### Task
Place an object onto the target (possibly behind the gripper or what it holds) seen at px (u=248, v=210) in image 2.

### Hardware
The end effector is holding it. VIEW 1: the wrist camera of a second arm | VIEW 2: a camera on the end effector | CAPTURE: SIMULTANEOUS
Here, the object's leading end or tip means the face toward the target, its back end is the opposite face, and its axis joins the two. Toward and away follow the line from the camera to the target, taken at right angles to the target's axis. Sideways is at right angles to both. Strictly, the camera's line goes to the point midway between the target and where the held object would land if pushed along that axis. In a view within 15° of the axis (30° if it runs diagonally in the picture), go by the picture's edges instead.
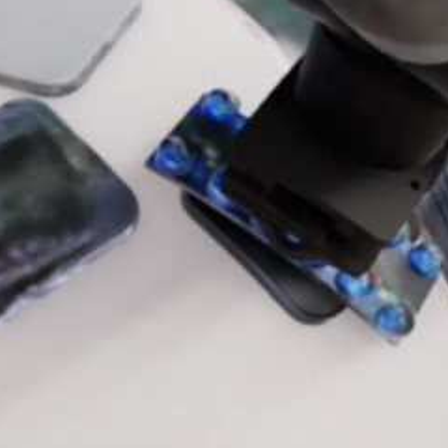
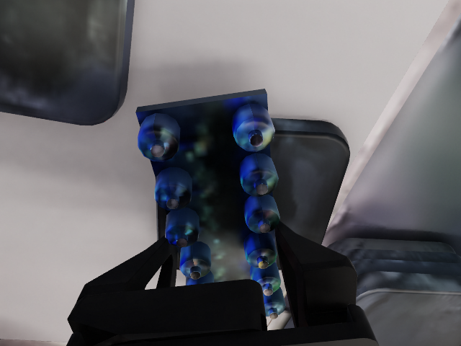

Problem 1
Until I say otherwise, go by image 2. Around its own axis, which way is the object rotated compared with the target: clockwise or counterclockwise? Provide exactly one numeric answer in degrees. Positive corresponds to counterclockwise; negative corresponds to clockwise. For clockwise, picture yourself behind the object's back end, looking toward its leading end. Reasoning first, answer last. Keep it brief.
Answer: Across its leading end, its midline runs from (173, 230) to (272, 215)
Matched to the target, that would run from (172, 222) to (271, 223)
So it's rolled about 12° counterclockwise
Final answer: 12
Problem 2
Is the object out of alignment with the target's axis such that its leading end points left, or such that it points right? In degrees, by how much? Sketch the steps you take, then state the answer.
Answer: Leading end at (223, 223)
20 mm back along its center line: (225, 247)
If it were straight, that would be at (225, 246)
The difference has a component of 0.3 px left
At about 1.74 px/mm, that's 0.3 / 1.74 = 0.2 mm
Its back end leans asin(0.2 / 20) = 1° that way, so its leading end points right
Final answer: right, 1 degree
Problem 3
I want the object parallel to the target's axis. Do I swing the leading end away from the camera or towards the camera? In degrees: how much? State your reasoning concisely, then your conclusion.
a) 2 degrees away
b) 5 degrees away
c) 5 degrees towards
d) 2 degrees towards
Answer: If it were straight, the object would be seen about 42° from end-on
It's seen about 44° from end-on
Its back end leans 44 - 42 = 2° away from the camera, so its leading end points towards the camera
Final answer: a
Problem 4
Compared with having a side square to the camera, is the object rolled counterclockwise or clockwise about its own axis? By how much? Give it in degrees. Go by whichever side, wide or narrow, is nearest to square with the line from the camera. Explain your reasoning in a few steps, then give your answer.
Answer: Across its leading end, its midline runs from (173, 230) to (272, 215)
Square to the camera, that would run from (173, 228) to (272, 217)
So it's rolled about 3° counterclockwise
Final answer: counterclockwise, 3 degrees
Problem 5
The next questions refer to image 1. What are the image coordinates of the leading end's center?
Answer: (304, 213)
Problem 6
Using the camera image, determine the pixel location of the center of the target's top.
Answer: (312, 201)
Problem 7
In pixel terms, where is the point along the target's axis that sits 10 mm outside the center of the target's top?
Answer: (318, 194)
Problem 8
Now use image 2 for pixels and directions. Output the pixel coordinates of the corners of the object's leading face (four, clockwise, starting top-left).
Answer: (137, 106), (264, 88), (277, 295), (196, 307)
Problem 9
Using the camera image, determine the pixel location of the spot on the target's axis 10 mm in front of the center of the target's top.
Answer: (250, 220)
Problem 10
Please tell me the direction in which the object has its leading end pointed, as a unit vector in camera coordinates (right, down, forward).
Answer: [-0.09, -0.58, 0.81]
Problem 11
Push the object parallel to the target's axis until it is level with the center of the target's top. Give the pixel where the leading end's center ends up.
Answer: (222, 213)
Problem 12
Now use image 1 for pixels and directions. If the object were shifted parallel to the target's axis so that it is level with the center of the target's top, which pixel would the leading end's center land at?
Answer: (298, 219)
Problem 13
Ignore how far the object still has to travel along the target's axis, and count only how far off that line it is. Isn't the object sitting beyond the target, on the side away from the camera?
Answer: No
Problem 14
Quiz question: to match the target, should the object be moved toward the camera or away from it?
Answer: Away from it
